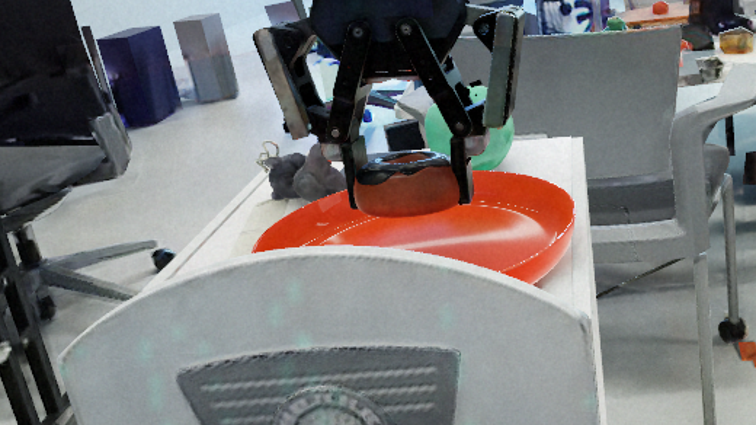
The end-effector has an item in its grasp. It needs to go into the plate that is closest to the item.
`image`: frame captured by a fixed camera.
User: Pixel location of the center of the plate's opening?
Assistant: (417, 225)

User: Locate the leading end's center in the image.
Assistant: (412, 207)

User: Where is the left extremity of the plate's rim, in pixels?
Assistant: (255, 253)

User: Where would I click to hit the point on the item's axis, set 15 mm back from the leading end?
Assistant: (409, 180)

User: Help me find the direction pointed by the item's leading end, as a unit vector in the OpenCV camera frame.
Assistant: [0.07, 0.98, 0.19]

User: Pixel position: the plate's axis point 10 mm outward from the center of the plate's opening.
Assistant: (414, 209)

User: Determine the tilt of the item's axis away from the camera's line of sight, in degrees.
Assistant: 78

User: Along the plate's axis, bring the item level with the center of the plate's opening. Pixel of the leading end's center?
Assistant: (416, 231)

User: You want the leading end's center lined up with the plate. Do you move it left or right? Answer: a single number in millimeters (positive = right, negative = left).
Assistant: +0.9

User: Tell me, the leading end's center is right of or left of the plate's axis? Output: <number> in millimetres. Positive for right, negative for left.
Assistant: -0.9

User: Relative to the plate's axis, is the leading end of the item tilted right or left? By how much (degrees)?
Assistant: 3 degrees left

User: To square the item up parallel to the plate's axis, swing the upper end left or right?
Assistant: left

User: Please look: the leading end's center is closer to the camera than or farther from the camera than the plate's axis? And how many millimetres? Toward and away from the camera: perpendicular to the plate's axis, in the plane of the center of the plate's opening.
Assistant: Unclear from this view: probably between 11.0 mm closer and 1.0 mm closer. A closer look or another angle would help.

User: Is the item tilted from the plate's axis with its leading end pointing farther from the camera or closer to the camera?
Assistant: closer

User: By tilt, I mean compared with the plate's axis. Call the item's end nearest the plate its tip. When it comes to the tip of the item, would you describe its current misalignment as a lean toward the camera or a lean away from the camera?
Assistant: Toward
